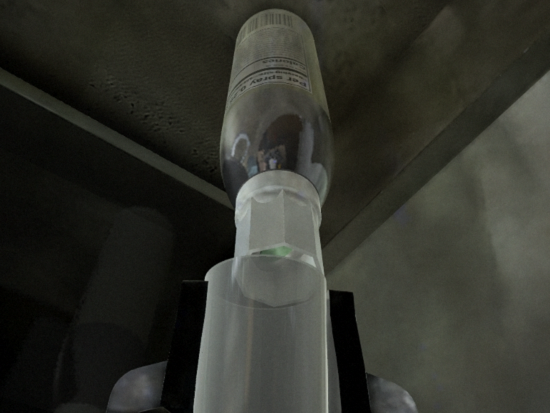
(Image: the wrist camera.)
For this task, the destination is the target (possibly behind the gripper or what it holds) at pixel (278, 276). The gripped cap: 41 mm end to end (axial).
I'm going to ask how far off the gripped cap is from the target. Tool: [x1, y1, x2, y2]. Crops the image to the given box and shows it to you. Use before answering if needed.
[150, 93, 470, 413]
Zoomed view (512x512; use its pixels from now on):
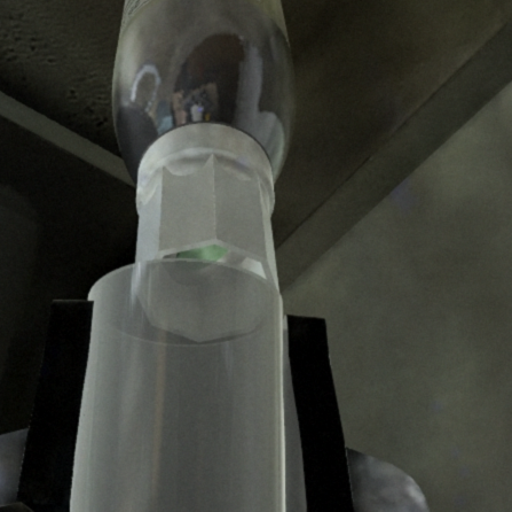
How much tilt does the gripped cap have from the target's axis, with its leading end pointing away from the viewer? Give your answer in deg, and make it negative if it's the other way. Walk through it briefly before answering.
Leading end at [185, 306]
30 mm back along its center line: [179, 475]
If it were straight, that would be at [184, 451]
The difference has a component of 30.9 px away from the viewer
At about 3.61 px/mm, that's 30.9 / 3.61 = 8.6 mm
Its rear end leans asin(8.6 / 30) = 17° that way, so its leading end points toward the viewer
Final answer: -17
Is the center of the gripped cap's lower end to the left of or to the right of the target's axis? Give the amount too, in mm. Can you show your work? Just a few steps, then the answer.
Leading end at [185, 306], target at [206, 293]
Gap along the axis ≈ 12.7 mm
Pushed straight on, it lands at [185, 259]
Its miss has a component of 20.5 px to the left
Scale that way ≈ 4.98 px/mm
Offset = 20.5 / 4.98 = 4.1 mm
Final answer: Left, 4.1 mm
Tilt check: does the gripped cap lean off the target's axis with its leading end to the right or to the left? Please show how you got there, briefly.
Leading end at [185, 306]
30 mm back along its center line: [179, 475]
If it were straight, that would be at [184, 451]
The difference has a component of 5.1 px to the left
At about 6.34 px/mm, that's 5.1 / 6.34 = 0.8 mm
Its rear end leans asin(0.8 / 30) = 2° that way, so its leading end points to the right
Final answer: Right
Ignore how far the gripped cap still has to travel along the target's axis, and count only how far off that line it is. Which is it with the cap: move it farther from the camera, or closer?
Move it farther from the camera, 9.5 mm.
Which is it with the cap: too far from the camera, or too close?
Too close to the camera, 9.5 mm.
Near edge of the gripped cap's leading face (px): [183, 257]
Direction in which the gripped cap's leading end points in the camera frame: [0.02, -0.81, 0.58]
